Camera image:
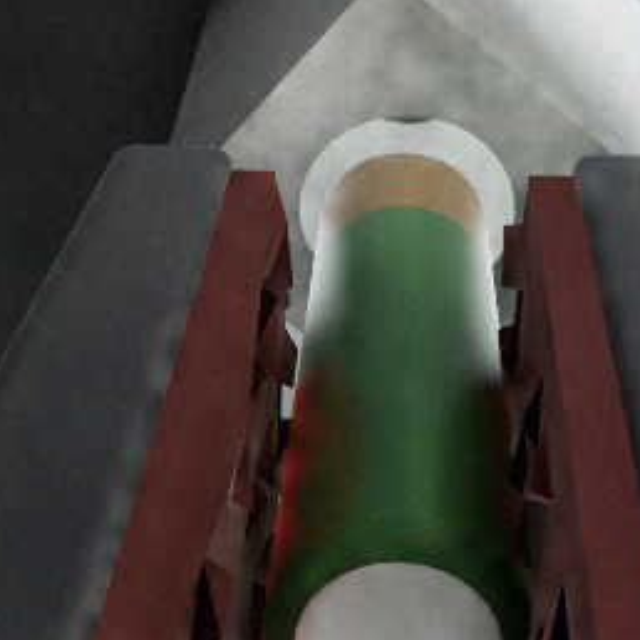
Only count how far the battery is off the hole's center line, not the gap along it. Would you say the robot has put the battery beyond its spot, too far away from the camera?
No
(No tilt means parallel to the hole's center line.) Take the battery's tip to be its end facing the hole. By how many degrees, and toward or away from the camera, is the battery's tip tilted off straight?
10 degrees, away from the camera.
